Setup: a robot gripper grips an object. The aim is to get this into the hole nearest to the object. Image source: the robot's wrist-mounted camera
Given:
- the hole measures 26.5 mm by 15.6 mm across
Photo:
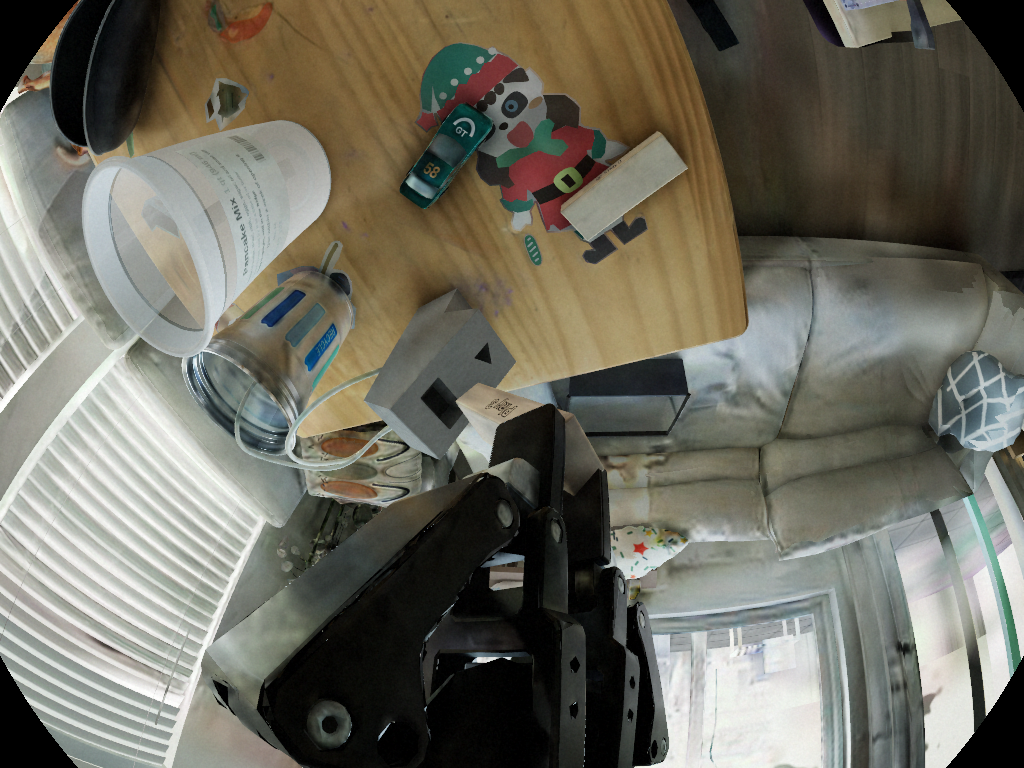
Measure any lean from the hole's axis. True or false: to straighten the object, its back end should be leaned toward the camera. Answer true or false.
false
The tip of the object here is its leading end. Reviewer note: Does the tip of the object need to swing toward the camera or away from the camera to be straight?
The tip needs to swing 13° toward the camera.
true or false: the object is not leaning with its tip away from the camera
false
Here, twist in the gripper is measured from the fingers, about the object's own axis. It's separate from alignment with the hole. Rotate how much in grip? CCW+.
+8°
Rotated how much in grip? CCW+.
-8°
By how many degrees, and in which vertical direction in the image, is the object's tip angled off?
6° up
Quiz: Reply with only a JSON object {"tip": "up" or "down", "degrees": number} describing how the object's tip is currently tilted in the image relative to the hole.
{"tip": "up", "degrees": 6}
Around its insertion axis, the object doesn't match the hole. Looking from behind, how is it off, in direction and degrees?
Clockwise by 7°
